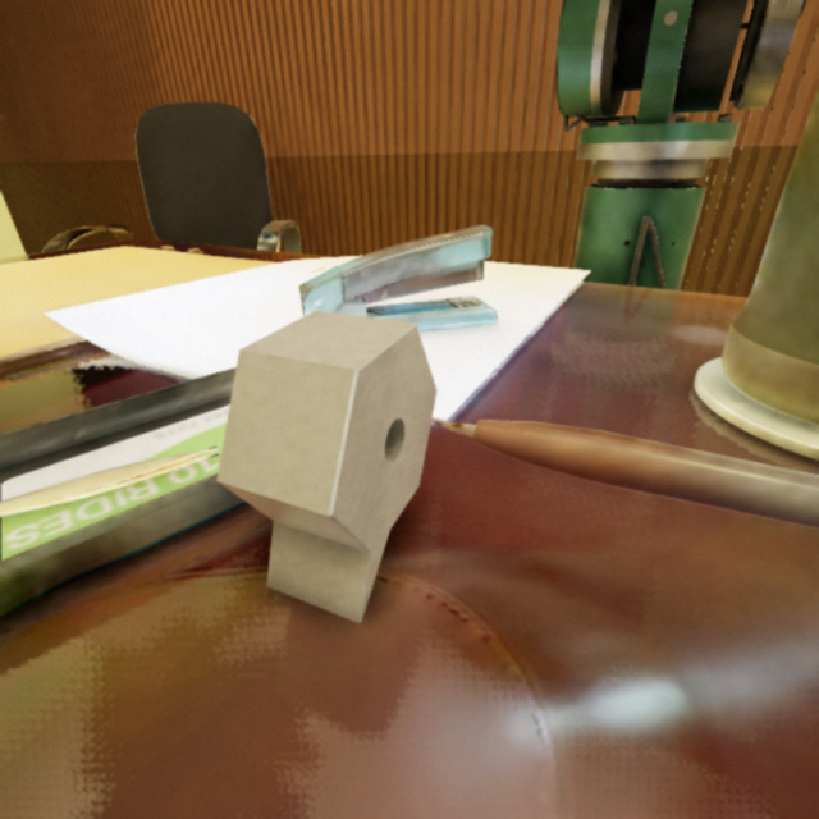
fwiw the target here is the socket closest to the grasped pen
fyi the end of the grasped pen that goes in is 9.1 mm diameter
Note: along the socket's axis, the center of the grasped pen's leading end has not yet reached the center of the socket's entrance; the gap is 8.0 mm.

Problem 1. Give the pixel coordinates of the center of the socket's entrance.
(395, 440)

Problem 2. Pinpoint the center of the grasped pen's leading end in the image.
(442, 424)

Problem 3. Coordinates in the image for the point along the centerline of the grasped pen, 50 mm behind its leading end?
(689, 475)

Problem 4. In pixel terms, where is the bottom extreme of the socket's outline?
(390, 463)

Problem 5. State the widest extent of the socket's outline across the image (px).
46 px

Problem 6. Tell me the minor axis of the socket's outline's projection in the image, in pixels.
18 px

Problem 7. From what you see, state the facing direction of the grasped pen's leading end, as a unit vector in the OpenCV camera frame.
[-0.91, -0.18, 0.38]

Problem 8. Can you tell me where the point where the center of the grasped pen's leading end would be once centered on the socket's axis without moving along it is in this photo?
(428, 448)

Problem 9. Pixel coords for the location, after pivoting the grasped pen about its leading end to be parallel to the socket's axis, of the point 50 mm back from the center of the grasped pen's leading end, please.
(688, 475)

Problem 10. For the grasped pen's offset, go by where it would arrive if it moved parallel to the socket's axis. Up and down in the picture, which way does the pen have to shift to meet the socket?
Down

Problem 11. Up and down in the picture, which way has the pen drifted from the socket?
Up

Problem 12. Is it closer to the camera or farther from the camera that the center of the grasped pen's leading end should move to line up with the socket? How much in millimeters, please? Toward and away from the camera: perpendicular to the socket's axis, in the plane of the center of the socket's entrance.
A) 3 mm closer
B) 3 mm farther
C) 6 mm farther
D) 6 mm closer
D
